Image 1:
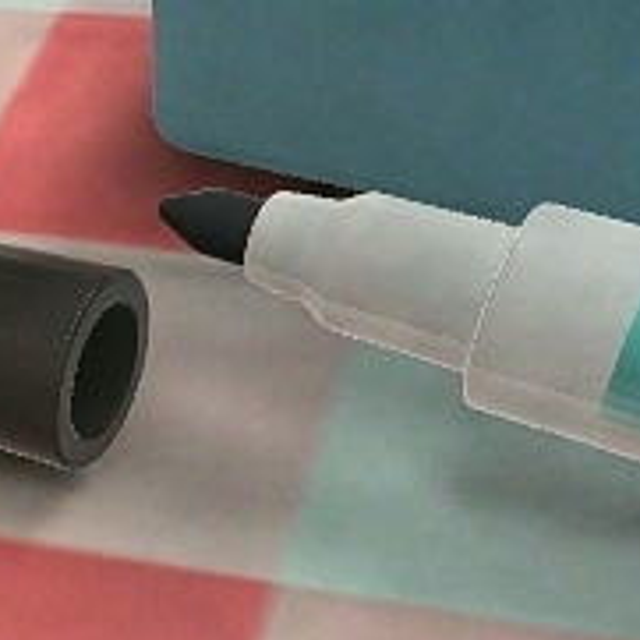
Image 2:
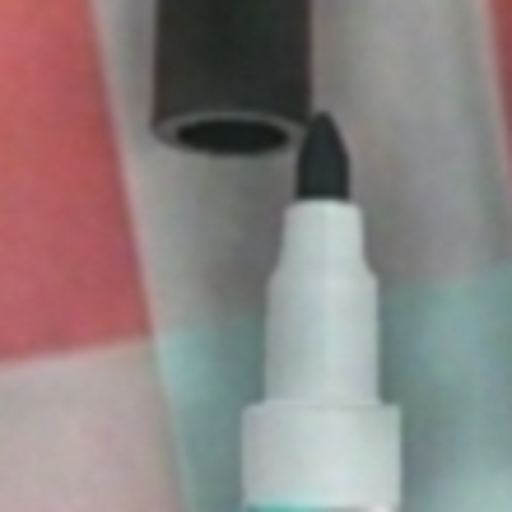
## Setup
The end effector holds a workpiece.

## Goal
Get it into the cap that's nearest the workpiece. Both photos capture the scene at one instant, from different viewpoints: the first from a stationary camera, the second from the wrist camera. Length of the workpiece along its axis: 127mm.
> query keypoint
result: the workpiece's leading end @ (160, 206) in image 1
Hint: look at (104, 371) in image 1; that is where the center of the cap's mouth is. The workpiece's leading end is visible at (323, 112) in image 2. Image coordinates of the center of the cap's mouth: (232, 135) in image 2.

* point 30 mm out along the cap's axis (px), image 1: (489, 474)
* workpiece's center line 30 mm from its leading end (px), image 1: (555, 319)
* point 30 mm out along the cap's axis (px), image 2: (229, 445)
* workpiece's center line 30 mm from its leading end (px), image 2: (322, 445)
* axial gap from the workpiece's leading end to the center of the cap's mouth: 0.6 mm
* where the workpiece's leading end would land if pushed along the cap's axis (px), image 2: (323, 106)
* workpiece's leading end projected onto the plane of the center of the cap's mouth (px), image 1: (153, 205)
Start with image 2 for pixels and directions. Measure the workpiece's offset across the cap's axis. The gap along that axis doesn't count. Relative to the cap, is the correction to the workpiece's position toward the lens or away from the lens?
Away from the lens
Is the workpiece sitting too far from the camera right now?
No
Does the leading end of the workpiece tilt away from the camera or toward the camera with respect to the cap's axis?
toward
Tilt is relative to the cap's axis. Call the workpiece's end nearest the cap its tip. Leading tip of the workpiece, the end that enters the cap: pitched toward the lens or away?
Toward the lens
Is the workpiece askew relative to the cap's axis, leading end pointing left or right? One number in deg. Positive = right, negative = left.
-1
